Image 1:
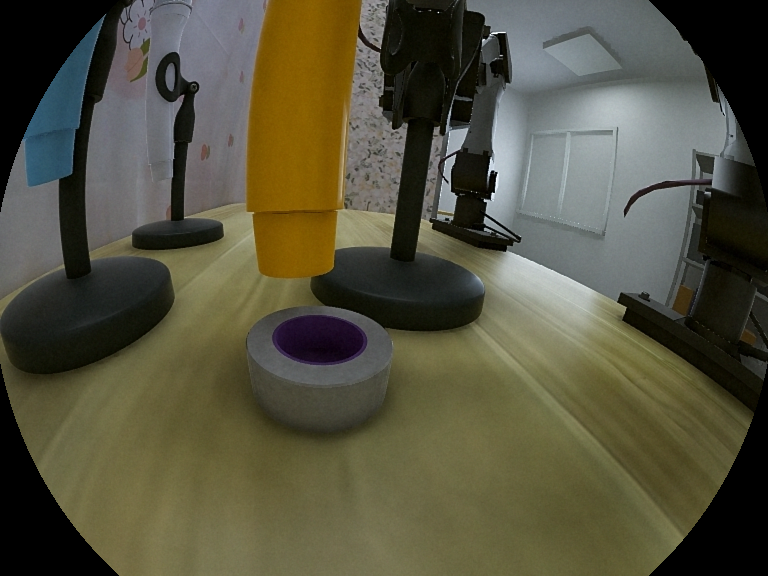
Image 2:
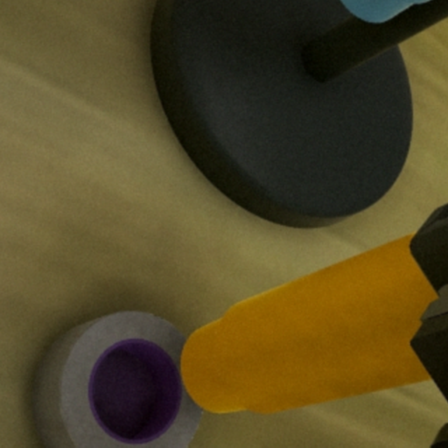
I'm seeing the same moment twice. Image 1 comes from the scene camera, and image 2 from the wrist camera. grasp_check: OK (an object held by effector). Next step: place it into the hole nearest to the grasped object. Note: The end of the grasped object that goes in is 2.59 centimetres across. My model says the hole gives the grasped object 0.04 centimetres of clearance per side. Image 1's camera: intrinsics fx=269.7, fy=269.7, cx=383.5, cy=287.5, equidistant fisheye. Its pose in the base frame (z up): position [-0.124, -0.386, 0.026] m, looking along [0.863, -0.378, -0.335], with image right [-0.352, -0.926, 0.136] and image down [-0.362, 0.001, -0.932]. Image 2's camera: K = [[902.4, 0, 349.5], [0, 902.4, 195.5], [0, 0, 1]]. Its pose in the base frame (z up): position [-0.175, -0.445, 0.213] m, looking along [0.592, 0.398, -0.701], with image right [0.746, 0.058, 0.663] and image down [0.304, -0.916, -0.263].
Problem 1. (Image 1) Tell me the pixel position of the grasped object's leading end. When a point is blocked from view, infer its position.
[296, 268]

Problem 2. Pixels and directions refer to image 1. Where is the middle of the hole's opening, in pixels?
[319, 336]

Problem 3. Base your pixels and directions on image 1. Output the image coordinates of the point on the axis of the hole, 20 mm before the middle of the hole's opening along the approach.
[323, 273]

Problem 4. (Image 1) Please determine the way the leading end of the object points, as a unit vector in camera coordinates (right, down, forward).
[-0.04, 0.95, 0.30]

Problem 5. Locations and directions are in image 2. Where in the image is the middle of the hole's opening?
[136, 390]

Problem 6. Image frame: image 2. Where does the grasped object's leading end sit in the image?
[215, 369]

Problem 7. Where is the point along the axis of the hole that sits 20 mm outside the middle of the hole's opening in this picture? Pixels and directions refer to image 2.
[174, 382]

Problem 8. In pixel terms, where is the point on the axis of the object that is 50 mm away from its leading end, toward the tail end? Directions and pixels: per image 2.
[343, 330]

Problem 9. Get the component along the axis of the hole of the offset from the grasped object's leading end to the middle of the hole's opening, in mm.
17 mm

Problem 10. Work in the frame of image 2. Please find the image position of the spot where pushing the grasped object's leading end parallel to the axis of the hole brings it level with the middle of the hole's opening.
[183, 376]

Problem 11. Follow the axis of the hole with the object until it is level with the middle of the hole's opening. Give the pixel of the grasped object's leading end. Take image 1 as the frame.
[295, 315]

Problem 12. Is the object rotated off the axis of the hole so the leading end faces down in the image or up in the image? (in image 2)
Down

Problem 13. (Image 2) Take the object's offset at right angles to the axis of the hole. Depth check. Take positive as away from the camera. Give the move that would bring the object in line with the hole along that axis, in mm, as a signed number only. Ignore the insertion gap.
-15

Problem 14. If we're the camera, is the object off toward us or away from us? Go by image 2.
away from us

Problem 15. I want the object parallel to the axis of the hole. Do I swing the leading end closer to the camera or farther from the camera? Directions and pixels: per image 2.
Farther

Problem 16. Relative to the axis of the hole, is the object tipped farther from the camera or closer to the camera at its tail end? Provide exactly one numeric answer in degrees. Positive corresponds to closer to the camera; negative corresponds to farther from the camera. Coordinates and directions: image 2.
-5

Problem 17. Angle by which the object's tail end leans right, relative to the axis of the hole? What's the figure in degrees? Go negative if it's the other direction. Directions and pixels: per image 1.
-5

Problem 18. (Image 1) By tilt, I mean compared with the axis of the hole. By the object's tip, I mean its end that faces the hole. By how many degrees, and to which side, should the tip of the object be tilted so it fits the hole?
5° to the left
